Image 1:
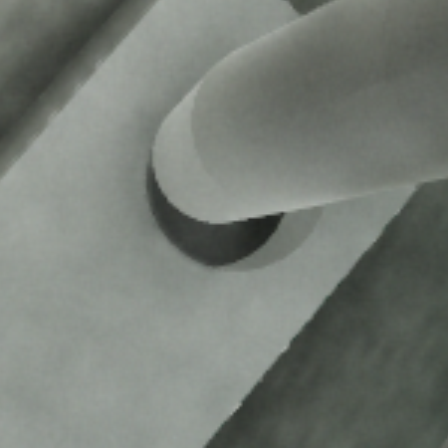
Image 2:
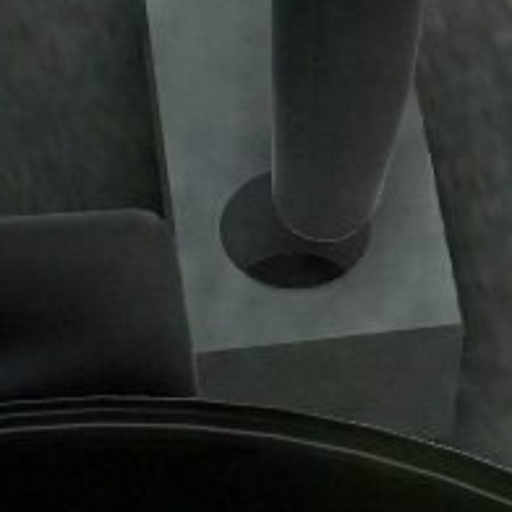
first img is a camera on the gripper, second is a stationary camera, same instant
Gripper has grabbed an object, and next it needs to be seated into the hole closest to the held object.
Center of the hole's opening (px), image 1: (238,178)
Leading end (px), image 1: (212,160)
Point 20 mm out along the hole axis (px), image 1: (292,176)
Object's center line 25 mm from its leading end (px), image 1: (296,115)
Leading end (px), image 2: (324,203)
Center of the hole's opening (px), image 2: (295,227)
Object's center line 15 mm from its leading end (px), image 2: (335,116)
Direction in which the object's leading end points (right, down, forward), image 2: [0.01, 0.41, 0.91]
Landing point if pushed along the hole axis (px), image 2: (323,219)
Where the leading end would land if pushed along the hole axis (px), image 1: (205,161)

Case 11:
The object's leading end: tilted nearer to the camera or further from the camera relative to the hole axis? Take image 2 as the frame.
Further

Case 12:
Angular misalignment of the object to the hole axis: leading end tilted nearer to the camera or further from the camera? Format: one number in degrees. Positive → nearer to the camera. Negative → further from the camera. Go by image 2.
-5.9

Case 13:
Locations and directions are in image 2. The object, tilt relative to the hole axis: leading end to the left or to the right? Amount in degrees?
Left, 2.8 degrees

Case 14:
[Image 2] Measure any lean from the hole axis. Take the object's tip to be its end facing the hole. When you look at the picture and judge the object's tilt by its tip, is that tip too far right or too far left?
The tip is too far left.

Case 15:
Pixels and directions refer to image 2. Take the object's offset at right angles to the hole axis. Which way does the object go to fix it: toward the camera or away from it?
Toward the camera, 0.9 mm.

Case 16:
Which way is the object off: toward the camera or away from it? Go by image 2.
Away from the camera, 0.9 mm.
